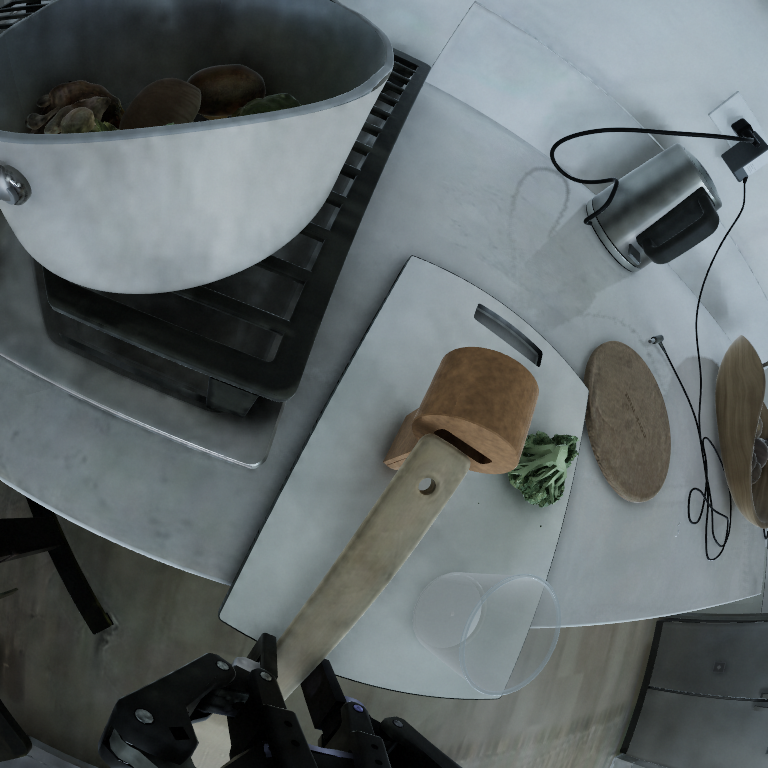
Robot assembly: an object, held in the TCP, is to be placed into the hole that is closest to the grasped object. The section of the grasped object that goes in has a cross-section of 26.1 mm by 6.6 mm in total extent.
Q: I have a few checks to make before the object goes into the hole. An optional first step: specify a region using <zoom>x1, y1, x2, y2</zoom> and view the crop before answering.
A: <zoom>290, 310, 610, 630</zoom>
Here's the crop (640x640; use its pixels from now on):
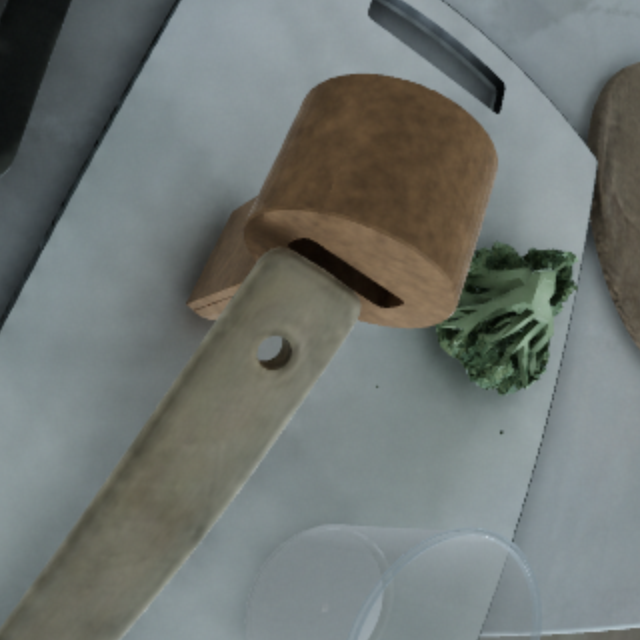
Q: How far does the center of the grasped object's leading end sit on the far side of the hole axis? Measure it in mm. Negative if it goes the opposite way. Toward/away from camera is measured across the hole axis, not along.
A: -3.3
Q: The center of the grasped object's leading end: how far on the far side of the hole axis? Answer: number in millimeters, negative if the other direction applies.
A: -3.3
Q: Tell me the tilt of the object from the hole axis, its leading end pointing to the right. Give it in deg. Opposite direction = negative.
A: 11
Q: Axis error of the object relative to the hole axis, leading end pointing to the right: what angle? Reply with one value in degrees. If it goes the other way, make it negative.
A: 11
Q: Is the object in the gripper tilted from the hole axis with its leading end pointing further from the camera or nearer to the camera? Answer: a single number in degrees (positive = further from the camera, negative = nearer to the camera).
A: -21
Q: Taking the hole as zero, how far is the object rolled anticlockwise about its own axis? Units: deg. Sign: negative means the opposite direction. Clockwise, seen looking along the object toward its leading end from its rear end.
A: -1
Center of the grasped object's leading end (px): (323, 268)
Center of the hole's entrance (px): (346, 274)
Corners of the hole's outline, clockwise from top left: (283, 244), (306, 235), (408, 304), (382, 309)
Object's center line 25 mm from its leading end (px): (257, 367)
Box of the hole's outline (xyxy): [283, 235, 408, 309]
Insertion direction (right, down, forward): [0.43, -0.78, 0.45]
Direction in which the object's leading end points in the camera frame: [0.56, -0.83, 0.06]
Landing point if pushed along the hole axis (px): (327, 260)
